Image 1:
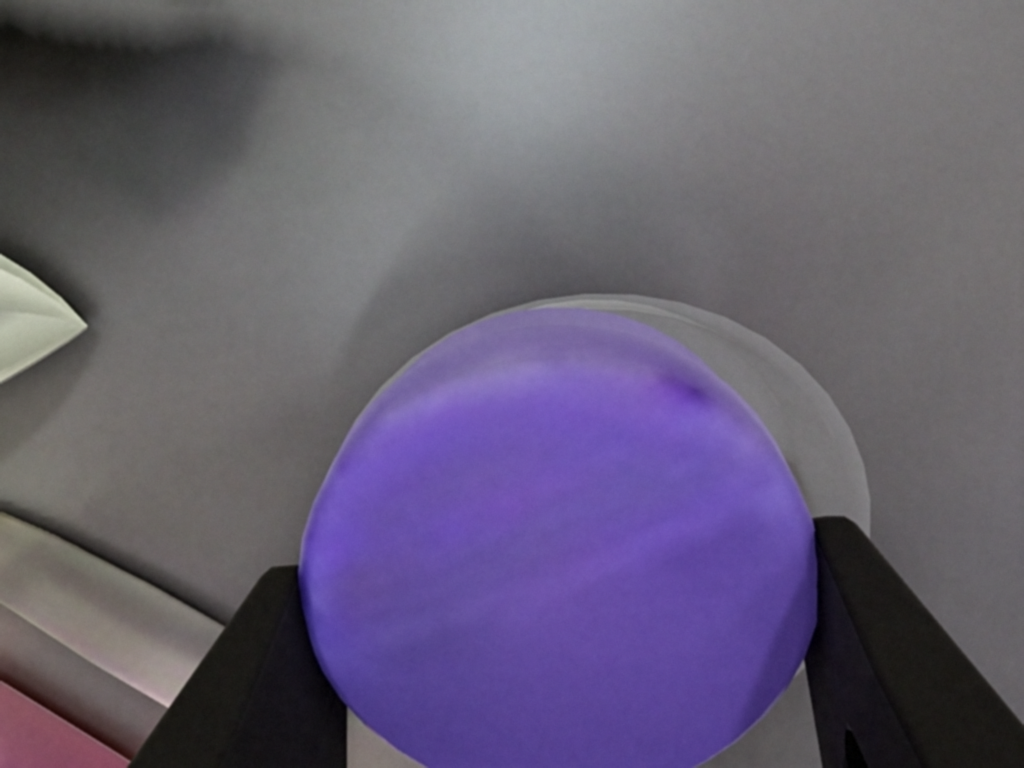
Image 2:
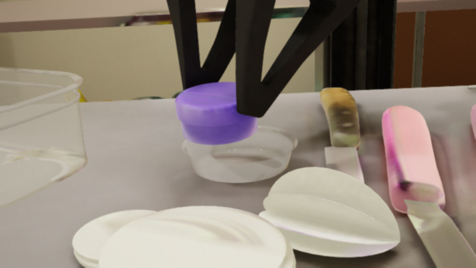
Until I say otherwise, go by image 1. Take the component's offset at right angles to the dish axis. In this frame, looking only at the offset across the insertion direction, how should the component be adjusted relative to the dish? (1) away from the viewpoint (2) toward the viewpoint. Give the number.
1
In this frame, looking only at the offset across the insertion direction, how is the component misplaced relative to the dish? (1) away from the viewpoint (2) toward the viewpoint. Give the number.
2
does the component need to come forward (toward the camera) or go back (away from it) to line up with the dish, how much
back, 14.2 mm
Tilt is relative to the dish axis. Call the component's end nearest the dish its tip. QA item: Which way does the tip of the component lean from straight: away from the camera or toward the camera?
The tip leans 4° away from the camera.
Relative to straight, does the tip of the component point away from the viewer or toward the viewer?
away
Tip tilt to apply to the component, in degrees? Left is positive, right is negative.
+2°
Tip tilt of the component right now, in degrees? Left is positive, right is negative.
-2°
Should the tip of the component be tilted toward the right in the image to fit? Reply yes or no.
no
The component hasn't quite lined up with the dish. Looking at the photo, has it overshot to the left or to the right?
It has overshot to the left.
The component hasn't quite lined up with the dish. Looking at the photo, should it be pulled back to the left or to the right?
It should be pulled back to the right.
